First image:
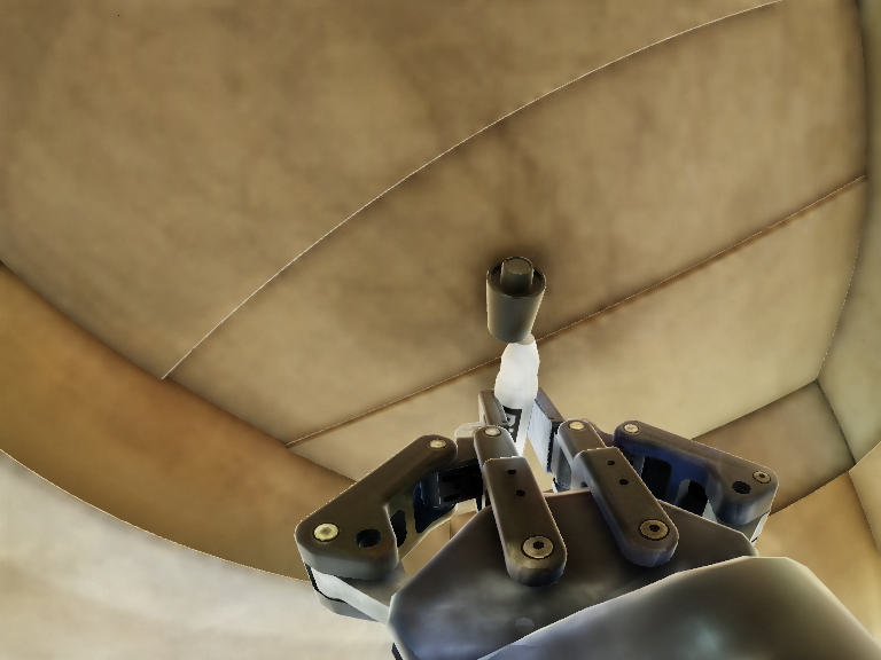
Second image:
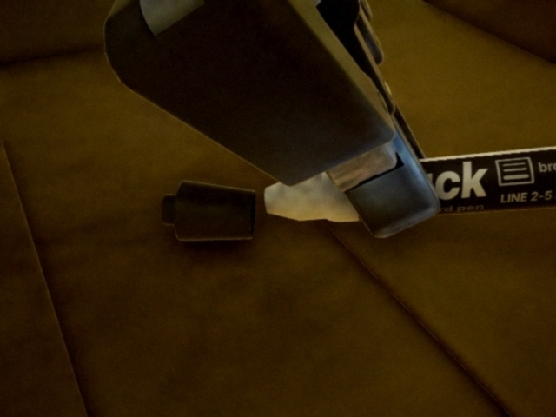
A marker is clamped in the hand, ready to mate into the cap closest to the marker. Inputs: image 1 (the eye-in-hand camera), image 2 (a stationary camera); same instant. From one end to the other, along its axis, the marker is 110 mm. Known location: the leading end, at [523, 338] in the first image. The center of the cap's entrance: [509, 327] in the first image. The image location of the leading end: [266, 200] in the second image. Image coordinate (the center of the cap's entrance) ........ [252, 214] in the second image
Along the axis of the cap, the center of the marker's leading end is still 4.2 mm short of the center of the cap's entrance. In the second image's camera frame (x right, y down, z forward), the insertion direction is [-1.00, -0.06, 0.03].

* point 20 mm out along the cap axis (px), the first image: [503, 362]

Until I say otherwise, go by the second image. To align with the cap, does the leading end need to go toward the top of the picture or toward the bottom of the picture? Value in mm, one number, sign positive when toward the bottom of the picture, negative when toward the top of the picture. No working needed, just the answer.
+5
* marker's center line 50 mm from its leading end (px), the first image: [509, 426]
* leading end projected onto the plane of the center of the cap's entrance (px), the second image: [253, 199]

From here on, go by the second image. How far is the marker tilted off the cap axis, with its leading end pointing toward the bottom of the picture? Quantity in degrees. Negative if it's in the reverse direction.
+8

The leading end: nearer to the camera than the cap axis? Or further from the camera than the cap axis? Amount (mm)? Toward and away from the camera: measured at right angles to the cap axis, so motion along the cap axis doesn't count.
further, 3 mm

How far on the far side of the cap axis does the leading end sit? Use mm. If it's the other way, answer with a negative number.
+3

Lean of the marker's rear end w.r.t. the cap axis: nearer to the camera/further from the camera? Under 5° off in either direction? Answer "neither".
nearer

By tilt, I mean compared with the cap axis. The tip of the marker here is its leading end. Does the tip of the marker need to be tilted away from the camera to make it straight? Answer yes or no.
no
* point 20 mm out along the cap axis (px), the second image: [315, 218]
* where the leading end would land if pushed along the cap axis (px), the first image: [525, 330]
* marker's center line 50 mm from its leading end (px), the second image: [427, 187]
